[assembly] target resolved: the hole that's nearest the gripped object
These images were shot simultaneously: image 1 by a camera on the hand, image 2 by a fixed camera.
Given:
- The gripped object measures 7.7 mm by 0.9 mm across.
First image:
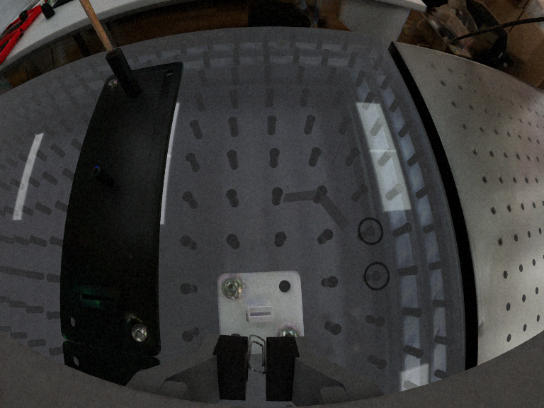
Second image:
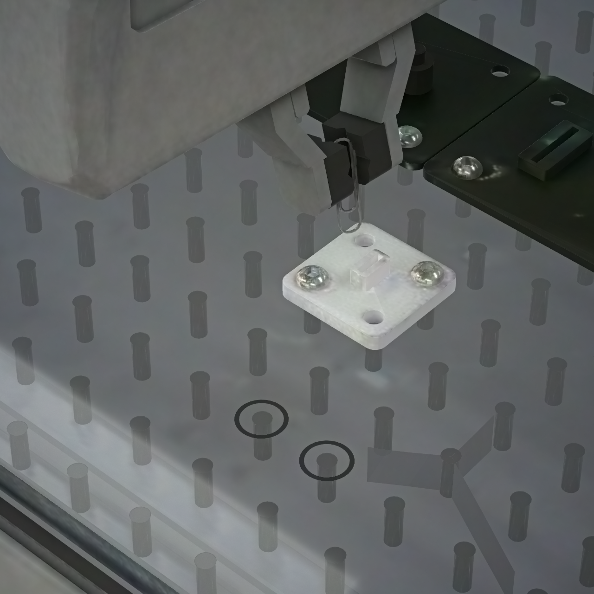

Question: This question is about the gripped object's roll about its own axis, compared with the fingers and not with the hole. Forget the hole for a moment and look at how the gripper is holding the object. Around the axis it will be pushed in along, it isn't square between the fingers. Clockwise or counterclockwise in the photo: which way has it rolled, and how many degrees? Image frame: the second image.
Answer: clockwise, 25 degrees
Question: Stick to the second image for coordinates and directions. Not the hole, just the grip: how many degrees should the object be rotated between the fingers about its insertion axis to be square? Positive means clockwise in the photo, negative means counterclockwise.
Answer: -25°
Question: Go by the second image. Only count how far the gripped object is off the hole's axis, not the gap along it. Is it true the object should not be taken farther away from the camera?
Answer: Yes
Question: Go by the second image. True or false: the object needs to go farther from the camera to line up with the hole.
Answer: False
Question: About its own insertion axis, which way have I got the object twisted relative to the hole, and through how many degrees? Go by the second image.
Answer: Clockwise, through 30 degrees.
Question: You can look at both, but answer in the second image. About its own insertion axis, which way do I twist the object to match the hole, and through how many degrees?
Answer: Counterclockwise, through 30 degrees.
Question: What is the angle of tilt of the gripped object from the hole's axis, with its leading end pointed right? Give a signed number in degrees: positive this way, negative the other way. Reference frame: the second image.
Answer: 5
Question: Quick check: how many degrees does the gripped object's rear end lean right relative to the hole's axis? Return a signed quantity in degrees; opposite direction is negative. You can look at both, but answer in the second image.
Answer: -5
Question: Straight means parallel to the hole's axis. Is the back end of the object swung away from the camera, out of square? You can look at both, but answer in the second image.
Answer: Yes
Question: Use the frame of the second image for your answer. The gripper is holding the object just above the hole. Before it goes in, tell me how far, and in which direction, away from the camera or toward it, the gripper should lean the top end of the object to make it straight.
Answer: 5 degrees, toward the camera
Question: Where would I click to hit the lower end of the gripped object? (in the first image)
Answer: (257, 336)
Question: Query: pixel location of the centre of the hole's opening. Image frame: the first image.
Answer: (259, 314)
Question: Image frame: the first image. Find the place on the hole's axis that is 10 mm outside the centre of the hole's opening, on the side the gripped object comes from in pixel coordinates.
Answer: (259, 317)
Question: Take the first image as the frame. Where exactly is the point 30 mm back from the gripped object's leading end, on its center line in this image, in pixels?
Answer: (255, 365)
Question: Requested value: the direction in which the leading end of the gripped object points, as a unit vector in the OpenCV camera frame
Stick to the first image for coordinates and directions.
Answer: [-0.03, 0.20, 0.98]
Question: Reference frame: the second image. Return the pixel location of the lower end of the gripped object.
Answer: (351, 233)
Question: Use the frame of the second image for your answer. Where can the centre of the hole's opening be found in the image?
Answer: (370, 262)
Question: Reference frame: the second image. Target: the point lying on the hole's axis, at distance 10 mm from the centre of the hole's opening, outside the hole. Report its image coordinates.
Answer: (371, 237)
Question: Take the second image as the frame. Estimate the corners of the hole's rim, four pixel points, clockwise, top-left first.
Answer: (357, 268), (377, 253), (383, 256), (362, 272)
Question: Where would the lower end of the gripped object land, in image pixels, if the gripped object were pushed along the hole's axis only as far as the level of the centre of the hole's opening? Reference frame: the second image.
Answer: (350, 247)
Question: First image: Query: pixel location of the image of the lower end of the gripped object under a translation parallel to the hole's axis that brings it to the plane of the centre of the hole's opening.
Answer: (258, 334)
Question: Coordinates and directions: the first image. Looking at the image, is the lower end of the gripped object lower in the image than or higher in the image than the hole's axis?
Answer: Lower
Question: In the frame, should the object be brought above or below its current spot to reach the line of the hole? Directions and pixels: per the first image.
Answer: Above
